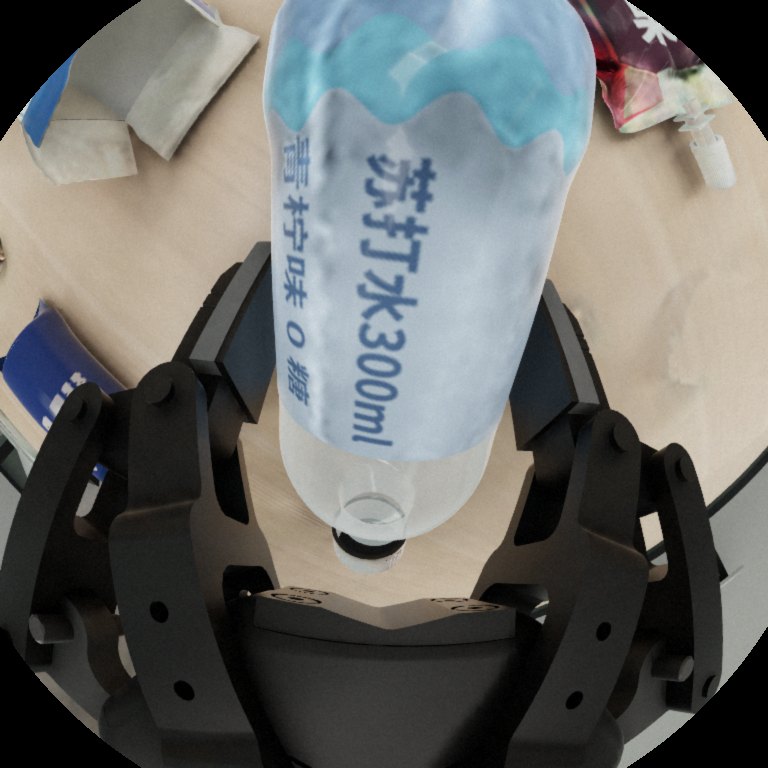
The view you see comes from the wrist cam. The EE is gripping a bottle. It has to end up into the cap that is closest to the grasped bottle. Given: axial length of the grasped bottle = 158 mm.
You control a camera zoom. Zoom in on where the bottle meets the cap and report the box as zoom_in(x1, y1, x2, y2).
zoom_in(230, 300, 570, 640)
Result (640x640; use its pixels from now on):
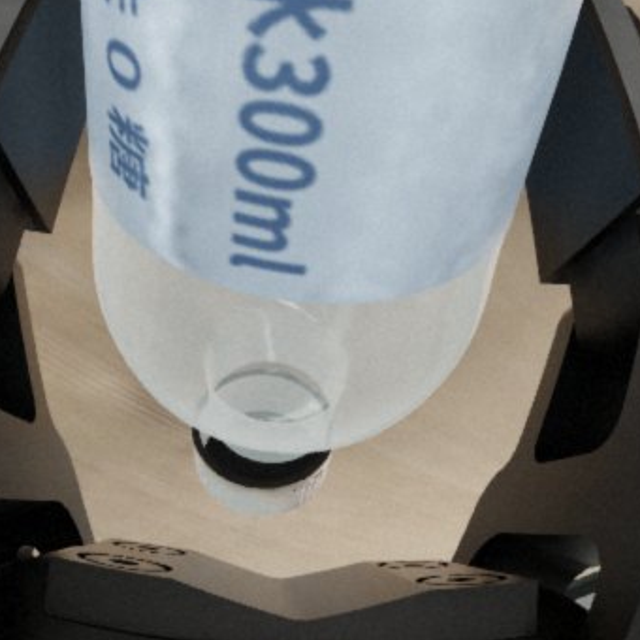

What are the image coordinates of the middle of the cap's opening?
(263, 425)

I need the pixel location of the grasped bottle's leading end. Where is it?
(270, 409)

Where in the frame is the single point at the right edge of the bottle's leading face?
(329, 413)

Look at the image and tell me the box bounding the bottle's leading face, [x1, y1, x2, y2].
[209, 361, 329, 462]

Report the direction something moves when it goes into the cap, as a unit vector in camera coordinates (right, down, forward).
[-0.06, 0.84, 0.54]

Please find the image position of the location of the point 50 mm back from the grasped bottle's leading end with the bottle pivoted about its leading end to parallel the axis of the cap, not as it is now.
(280, 232)

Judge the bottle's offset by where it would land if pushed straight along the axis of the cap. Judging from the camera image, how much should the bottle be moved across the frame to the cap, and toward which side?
1 mm toward the left

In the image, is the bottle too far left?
No

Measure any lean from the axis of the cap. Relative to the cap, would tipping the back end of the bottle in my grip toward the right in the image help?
No

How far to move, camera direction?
2 mm toward the camera.

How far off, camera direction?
2 mm too far from the camera.
